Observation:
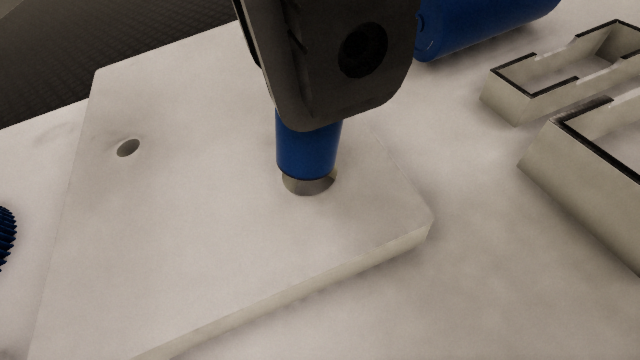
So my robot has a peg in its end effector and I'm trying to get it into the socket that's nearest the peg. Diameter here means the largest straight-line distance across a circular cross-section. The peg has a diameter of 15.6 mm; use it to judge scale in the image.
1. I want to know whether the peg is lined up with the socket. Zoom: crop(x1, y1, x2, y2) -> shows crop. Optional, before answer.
crop(240, 120, 380, 260)
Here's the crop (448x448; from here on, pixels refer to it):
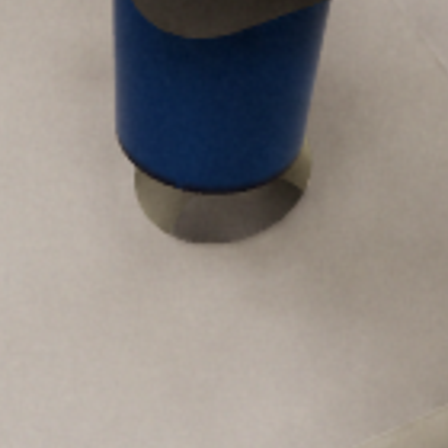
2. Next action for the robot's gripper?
Tilt the peg's top 17 deg left and 5 deg toward the camera, pivoting on its lower end. Shift the peg 4.7 mm away from the camera. Then slide it straight in.
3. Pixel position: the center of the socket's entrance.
[221, 166]
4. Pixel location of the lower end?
[210, 130]
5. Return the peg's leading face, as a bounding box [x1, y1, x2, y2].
[115, 70, 303, 198]
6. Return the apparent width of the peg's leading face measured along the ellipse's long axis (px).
189 px
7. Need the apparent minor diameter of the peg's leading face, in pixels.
128 px
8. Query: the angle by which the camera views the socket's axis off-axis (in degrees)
38 deg
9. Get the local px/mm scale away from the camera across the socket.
8.2
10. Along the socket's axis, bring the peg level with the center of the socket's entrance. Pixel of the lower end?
[234, 203]
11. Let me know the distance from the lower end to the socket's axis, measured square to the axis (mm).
4.7 mm
